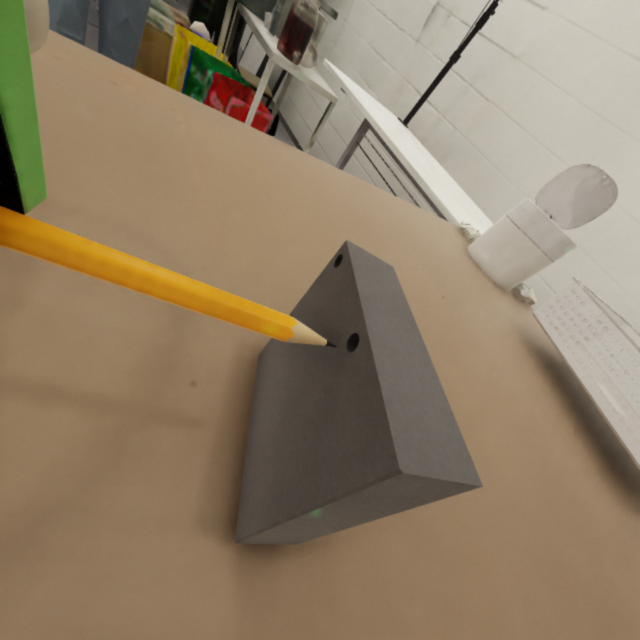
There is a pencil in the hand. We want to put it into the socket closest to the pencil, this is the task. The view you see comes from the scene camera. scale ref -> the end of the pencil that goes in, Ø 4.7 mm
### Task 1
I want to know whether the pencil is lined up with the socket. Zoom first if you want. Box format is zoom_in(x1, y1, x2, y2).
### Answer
zoom_in(210, 250, 380, 420)
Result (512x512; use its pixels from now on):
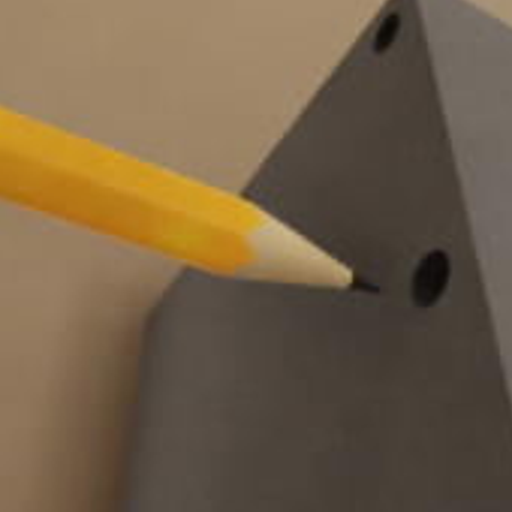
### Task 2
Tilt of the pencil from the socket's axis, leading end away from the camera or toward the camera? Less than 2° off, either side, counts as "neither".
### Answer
neither
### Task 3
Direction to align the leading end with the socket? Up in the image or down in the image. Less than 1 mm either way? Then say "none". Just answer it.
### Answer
up
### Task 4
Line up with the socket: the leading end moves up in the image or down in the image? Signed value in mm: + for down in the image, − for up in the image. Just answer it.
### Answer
-2.8
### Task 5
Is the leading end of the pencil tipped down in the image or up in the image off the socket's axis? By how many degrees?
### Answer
1° up
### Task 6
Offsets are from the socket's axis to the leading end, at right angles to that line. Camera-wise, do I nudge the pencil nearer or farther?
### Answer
nearer
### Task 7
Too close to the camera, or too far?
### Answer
Too far.
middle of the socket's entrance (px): (429, 279)
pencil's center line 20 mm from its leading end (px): (195, 224)
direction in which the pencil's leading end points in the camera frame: [0.85, 0.34, 0.40]
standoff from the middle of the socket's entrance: 2.6 mm
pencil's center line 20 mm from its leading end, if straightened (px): (197, 221)
